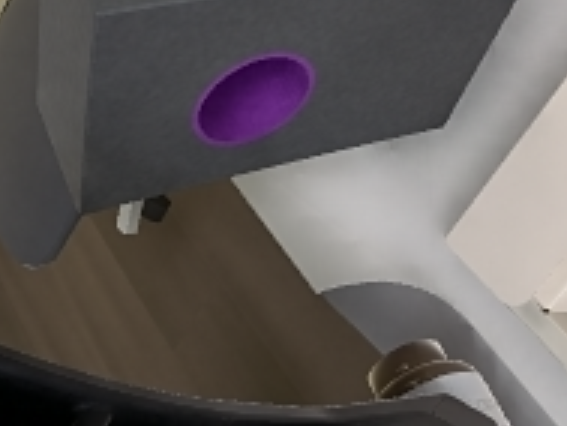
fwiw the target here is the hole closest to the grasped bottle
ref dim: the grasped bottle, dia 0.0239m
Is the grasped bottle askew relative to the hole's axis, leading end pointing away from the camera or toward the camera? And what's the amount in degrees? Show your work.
If it were straight, the grasped bottle would be seen about 76° from end-on
It's seen about 64° from end-on
Its tail end leans 76 - 64 = 12° toward the camera, so its leading end points away from the camera
Final answer: Away, 12 degrees

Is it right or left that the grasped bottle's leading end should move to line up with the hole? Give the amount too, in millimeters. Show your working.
Leading end at (404, 364), hole at (254, 100)
Gap along the axis ≈ 71.5 mm
Pushed straight in, it lands at (254, 100)
Its miss has a component of 0.6 px right
Scale that way ≈ 4.34 px/mm
Offset = 0.6 / 4.34 = 0.1 mm
Final answer: Left, 0.1 mm

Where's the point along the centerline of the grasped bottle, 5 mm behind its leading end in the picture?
(415, 384)

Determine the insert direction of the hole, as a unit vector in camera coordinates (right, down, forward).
[-0.49, -0.81, 0.32]

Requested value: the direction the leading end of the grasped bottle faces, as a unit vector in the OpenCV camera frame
[-0.43, -0.74, 0.51]

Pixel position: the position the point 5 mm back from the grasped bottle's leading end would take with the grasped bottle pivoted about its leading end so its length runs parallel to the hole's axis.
(416, 386)

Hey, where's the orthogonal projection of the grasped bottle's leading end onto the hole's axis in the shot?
(404, 365)
